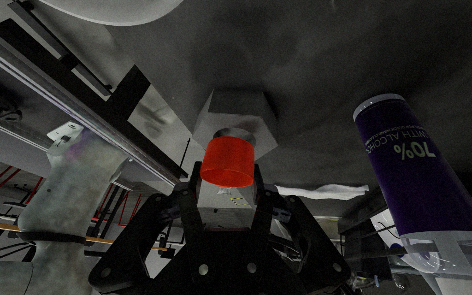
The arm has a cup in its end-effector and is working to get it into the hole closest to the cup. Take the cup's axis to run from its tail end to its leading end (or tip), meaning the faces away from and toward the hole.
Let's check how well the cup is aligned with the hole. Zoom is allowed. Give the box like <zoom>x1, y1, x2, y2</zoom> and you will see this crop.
<zoom>150, 70, 290, 210</zoom>
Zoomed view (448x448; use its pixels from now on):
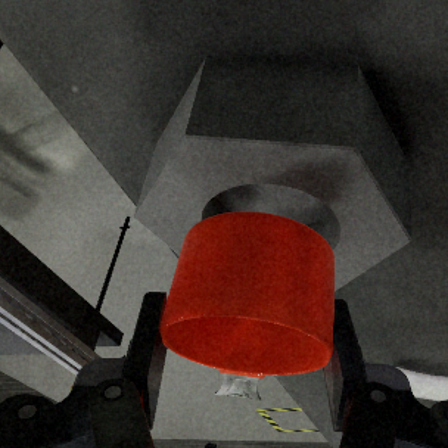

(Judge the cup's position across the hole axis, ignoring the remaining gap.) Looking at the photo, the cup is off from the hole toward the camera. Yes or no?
Yes

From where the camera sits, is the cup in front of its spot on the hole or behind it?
in front

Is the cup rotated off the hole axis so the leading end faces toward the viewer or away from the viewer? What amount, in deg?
toward, 4 degrees

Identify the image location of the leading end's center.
(259, 249)

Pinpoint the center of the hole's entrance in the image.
(270, 229)

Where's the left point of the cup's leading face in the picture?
(186, 239)

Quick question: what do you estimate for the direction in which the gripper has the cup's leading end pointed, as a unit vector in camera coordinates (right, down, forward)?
[0.11, -0.87, 0.49]

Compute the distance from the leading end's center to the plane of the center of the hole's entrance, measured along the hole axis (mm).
21.0 mm

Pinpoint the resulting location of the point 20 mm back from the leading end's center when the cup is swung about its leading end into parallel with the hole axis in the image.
(252, 301)
